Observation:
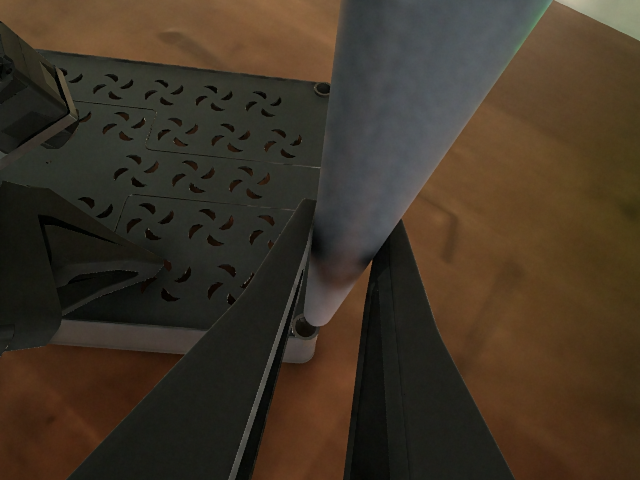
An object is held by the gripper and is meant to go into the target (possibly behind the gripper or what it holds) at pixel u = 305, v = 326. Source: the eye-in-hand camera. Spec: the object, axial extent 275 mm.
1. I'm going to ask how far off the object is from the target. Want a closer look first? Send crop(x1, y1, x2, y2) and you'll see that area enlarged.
crop(280, 260, 380, 360)
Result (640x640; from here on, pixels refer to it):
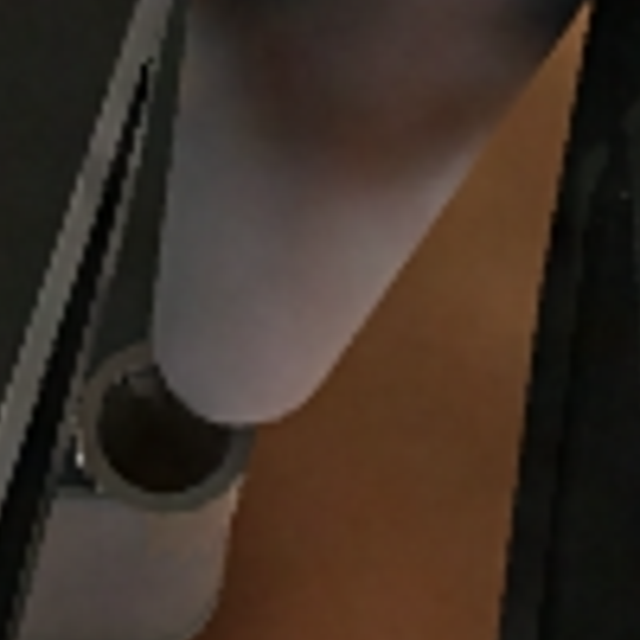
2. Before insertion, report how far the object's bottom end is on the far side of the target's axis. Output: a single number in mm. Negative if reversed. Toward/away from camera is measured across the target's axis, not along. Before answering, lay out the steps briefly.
Lower end at (233, 356), target at (166, 424)
Gap along the axis ≈ 3.9 mm
Pushed straight in, it lands at (230, 368)
Its miss has a component of 70.3 px away from the camera
Scale that way ≈ 10.44 px/mm
Offset = 70.3 / 10.44 = 6.7 mm
Final answer: 6.7
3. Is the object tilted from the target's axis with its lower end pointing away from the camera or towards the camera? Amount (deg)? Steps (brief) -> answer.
Lower end at (233, 356)
50 mm back along its center line: (265, 271)
If it were straight, that would be at (291, 152)
The difference has a component of 116.6 px towards the camera
At about 12.56 px/mm, that's 116.6 / 12.56 = 9.3 mm
Its top leans asin(9.3 / 50) = 11° that way, so its lower end points away from the camera
Final answer: away, 11°
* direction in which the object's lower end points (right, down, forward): [-0.06, 0.31, 0.95]
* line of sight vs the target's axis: 16°
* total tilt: 11°
